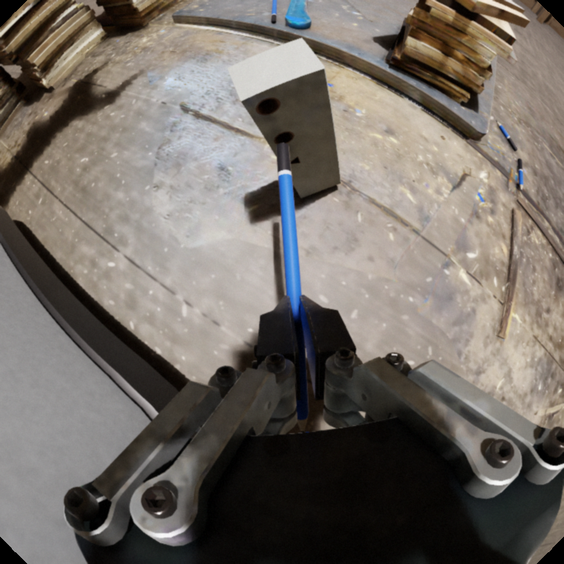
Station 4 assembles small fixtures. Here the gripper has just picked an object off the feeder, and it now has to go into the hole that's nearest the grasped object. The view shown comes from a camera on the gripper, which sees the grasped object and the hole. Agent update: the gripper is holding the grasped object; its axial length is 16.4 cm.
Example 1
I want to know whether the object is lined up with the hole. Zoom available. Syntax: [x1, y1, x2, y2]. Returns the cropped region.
[220, 90, 320, 190]
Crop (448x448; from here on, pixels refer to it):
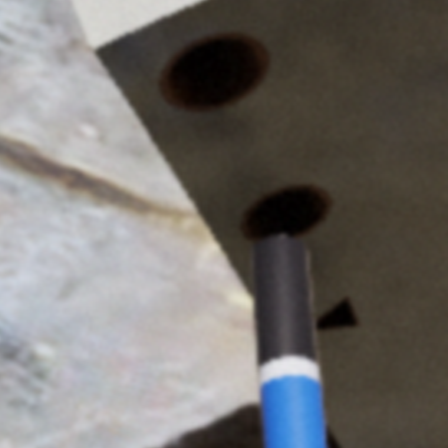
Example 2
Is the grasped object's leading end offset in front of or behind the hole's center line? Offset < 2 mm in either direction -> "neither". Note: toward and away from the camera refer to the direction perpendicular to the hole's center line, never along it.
in front
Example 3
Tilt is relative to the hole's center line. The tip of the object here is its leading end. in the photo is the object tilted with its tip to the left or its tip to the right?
right
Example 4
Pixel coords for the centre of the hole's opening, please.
(286, 215)
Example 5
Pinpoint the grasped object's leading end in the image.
(277, 243)
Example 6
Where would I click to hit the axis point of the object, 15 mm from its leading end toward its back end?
(285, 337)
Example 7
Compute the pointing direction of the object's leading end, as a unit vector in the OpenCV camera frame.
[-0.07, -0.99, 0.09]
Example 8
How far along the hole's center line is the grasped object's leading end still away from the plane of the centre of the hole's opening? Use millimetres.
5.6 mm
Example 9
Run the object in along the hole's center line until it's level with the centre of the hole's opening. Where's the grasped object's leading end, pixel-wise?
(264, 212)
